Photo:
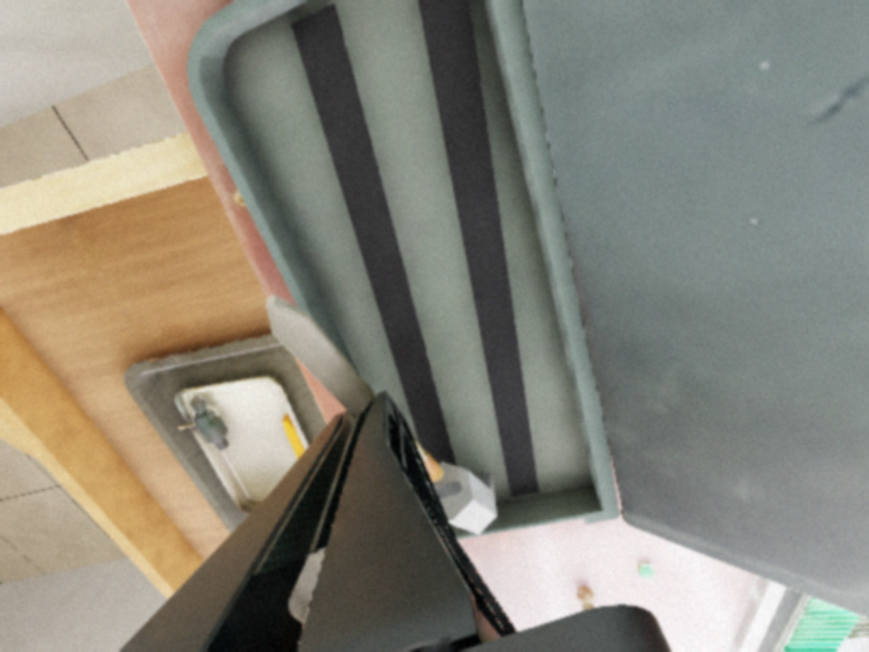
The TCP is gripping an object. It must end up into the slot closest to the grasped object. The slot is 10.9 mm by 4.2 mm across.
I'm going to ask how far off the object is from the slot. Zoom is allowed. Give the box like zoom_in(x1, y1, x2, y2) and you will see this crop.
zoom_in(330, 400, 500, 570)
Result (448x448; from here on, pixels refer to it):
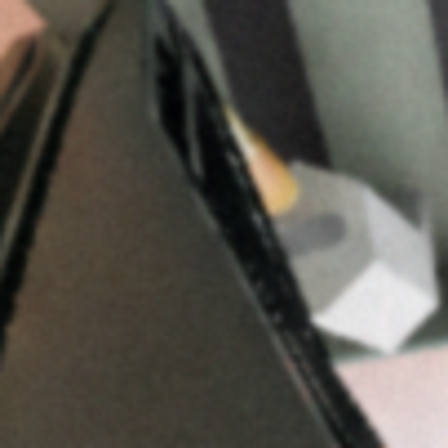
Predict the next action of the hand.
Tilt the object's tail end 3.6 degrees to the right and 12.1 degrees toward the bottom of the picture, pivoting on its leading end. Turn it 7.0 degrees clockwise, as seen from its tail end. Shift the object 5.0 mm to the right and 3.8 mm toward the bottom of the picture. Then guide it straight in.
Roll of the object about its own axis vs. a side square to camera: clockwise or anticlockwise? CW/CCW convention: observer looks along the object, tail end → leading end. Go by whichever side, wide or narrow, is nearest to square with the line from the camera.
clockwise
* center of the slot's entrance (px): (305, 236)
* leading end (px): (265, 206)
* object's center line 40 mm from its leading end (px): (122, 46)
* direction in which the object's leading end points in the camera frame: [0.37, 0.65, 0.66]
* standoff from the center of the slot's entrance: 1.3 mm
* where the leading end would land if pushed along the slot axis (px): (268, 208)
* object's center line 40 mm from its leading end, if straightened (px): (135, 121)
